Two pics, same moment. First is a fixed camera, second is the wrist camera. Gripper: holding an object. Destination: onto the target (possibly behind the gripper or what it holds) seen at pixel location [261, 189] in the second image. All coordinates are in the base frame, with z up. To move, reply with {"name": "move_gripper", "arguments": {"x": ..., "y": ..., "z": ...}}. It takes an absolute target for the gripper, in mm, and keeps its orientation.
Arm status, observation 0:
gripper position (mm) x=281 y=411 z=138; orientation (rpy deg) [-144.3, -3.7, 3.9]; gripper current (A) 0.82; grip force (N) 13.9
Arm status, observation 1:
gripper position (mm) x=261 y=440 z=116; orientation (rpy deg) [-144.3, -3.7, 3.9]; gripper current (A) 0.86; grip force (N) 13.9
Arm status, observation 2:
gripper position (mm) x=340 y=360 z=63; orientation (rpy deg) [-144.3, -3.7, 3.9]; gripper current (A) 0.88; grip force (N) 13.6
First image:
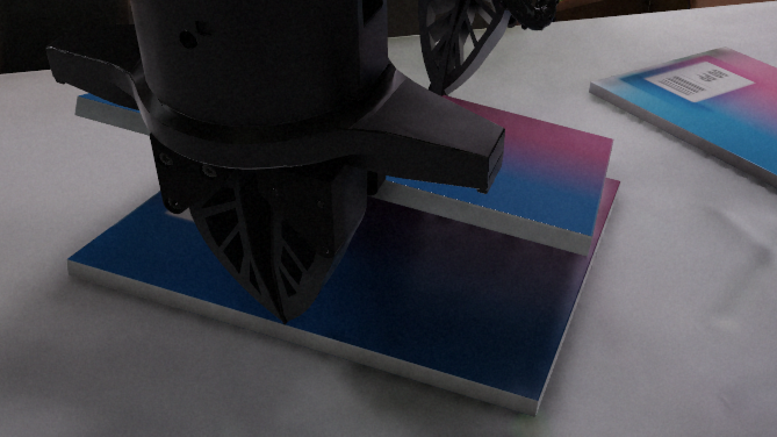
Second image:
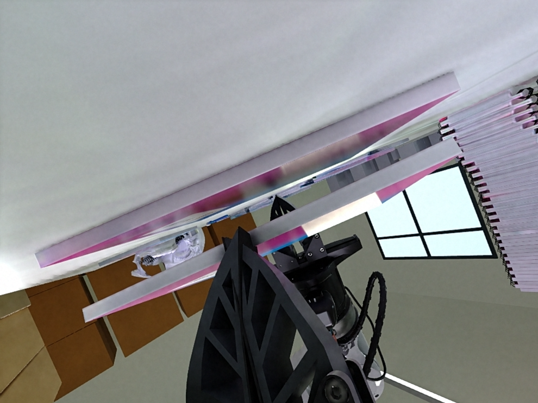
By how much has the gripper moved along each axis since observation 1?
x=79 y=-80 z=-53
